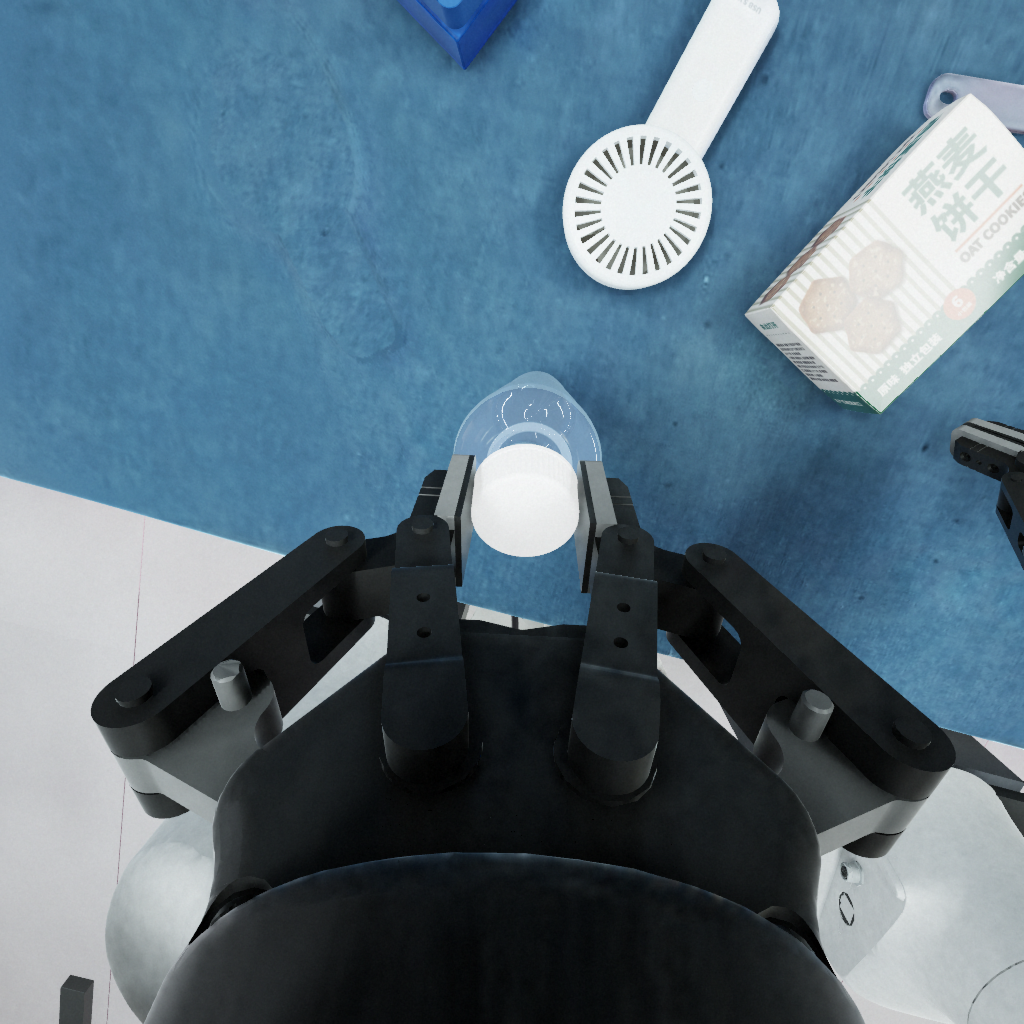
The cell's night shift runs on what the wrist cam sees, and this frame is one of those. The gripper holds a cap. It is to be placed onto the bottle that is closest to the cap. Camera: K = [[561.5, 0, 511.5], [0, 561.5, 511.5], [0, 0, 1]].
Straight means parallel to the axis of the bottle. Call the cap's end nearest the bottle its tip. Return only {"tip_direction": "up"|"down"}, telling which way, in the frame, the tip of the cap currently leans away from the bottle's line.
{"tip_direction": "up"}

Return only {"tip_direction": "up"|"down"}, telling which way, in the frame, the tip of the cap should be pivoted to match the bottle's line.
{"tip_direction": "down"}

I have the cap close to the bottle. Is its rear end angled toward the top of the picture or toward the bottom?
Bottom
